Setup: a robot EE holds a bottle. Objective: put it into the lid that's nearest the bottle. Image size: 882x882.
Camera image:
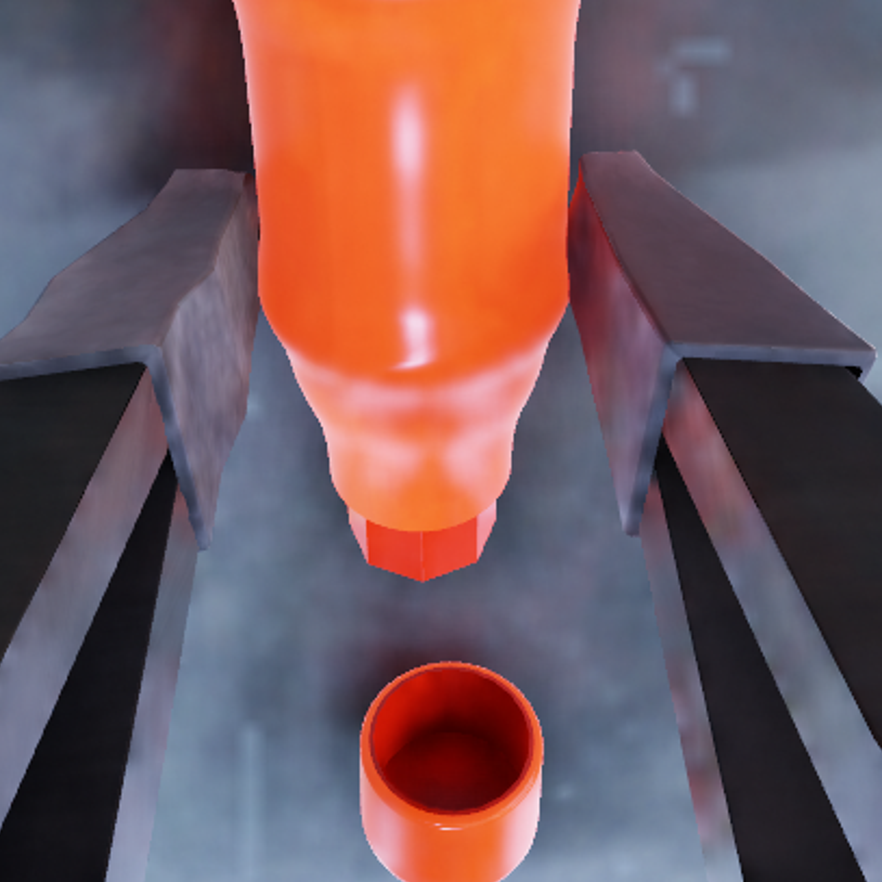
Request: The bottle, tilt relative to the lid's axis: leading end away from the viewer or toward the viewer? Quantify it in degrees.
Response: 6° away
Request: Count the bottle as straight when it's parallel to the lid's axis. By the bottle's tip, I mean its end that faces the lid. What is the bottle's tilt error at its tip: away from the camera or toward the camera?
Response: The tip is off by 6° away from the camera.
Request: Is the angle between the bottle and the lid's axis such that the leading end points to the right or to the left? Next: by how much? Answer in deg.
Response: 1° right
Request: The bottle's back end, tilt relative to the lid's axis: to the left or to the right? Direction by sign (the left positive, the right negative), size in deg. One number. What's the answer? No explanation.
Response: +1
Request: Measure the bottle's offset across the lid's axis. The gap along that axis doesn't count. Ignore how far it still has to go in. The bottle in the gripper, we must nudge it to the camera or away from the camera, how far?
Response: To the camera, 7.2 mm.
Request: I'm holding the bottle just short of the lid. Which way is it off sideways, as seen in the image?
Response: Left.
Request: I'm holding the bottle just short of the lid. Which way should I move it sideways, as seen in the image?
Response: Right.
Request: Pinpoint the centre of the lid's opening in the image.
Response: [451, 736]
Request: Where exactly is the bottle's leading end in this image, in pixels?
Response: [422, 520]
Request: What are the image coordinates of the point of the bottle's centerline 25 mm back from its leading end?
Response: [417, 340]
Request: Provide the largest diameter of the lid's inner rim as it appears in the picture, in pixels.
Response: 156
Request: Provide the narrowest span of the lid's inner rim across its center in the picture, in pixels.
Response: 140
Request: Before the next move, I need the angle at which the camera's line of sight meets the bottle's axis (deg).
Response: 41
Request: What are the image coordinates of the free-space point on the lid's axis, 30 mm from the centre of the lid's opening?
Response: [456, 524]
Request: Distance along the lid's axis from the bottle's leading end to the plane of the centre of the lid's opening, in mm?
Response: 23.9 mm
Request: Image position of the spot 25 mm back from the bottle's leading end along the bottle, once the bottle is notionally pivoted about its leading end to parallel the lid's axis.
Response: [424, 324]
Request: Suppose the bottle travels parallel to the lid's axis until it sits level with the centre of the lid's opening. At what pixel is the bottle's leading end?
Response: [420, 680]
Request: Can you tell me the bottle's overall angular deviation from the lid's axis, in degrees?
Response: 6
